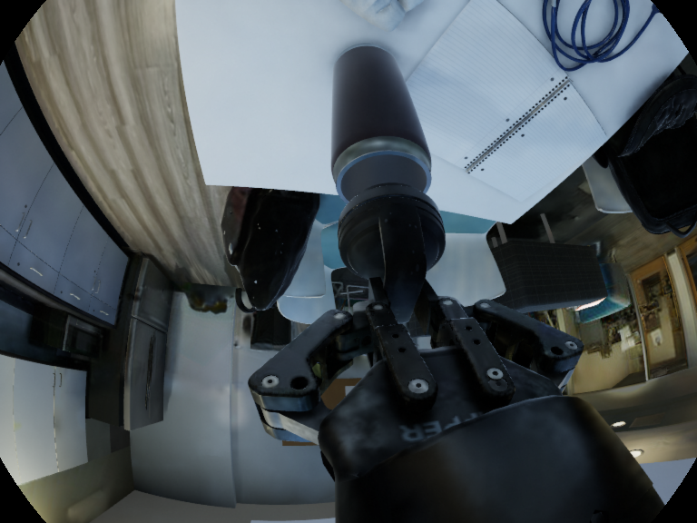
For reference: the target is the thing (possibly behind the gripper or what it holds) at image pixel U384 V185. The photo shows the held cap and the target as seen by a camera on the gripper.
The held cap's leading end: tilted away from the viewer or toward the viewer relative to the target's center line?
away
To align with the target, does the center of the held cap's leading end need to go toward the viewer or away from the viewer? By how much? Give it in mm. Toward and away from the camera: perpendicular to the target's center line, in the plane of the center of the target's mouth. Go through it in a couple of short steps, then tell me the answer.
Leading end at (389, 219), target at (384, 185)
Gap along the axis ≈ 29.6 mm
Pushed straight in, it lands at (385, 189)
Its miss has a component of 4.2 px away from the viewer
Scale that way ≈ 0.77 px/mm
Offset = 4.2 / 0.77 = 5.5 mm
Final answer: 5.5 mm toward
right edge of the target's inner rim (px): (427, 180)
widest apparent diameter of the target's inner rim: 87 px
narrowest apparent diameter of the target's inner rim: 55 px
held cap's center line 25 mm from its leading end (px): (392, 243)
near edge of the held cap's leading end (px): (384, 183)
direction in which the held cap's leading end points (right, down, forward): [0.01, -0.78, 0.62]
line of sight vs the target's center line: 50°
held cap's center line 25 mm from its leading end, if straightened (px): (392, 248)
